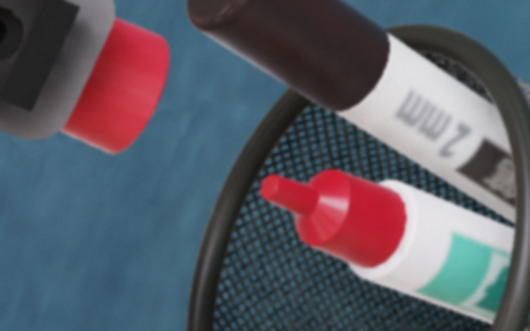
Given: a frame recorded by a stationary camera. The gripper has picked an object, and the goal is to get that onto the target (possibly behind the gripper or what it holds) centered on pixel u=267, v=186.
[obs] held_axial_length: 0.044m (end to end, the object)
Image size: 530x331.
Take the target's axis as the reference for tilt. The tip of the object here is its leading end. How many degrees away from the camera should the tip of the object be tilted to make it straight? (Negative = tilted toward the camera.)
8°
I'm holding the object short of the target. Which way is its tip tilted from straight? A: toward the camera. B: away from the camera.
A
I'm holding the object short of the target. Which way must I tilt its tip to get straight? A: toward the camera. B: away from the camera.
B
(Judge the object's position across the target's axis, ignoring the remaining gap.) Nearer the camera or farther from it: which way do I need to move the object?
Farther from it.
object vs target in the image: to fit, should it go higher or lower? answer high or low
low
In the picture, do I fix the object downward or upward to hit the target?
Fix it downward in the picture.
